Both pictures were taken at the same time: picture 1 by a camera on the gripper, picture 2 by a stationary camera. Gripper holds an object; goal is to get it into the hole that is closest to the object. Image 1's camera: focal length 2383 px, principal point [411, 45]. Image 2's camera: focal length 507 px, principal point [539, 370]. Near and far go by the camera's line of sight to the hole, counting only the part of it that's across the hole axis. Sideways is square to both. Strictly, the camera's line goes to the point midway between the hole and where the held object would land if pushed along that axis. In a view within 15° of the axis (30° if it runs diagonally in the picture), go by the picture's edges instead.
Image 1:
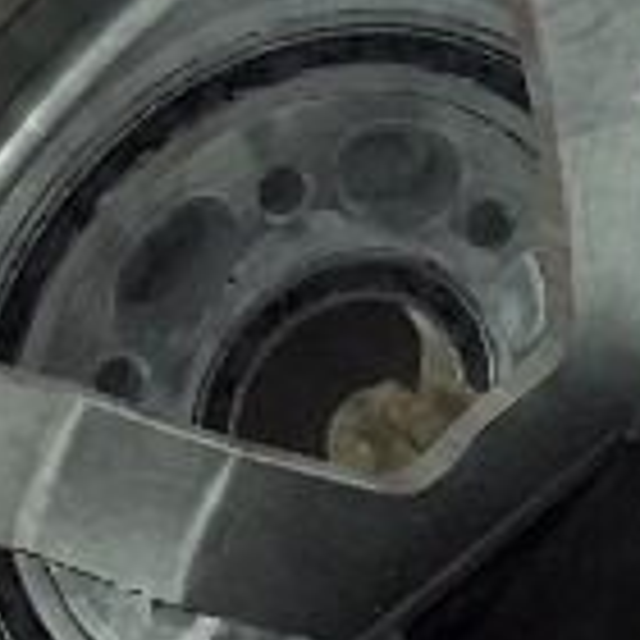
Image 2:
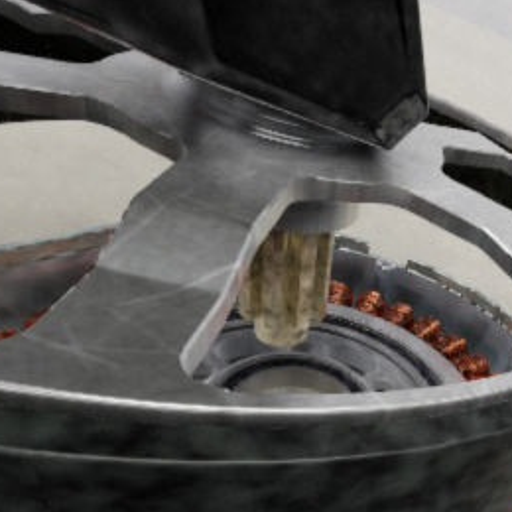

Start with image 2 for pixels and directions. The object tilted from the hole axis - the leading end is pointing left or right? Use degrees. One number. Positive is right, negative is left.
1
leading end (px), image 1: [375, 434]
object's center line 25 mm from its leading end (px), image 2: [290, 146]
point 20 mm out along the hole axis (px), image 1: [524, 546]

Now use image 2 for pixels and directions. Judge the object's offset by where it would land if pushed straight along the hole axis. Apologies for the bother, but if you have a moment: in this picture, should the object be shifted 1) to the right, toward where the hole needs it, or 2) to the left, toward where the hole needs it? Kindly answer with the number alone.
1

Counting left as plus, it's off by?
2.5 mm
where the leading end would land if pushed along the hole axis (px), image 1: [299, 379]
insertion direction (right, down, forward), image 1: [-0.48, -0.21, 0.85]

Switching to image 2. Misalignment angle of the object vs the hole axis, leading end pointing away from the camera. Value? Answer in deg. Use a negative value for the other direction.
-1
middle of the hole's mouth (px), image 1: [351, 419]
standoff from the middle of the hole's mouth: 9.5 mm
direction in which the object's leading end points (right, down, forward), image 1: [-0.47, -0.20, 0.86]
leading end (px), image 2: [281, 333]
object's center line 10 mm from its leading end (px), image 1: [461, 499]
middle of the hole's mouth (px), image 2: [295, 404]
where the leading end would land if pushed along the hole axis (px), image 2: [277, 383]

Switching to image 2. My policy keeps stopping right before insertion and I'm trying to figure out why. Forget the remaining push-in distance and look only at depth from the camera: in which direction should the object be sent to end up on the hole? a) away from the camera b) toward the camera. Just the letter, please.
b

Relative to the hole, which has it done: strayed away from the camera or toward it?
away
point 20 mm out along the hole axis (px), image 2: [307, 287]
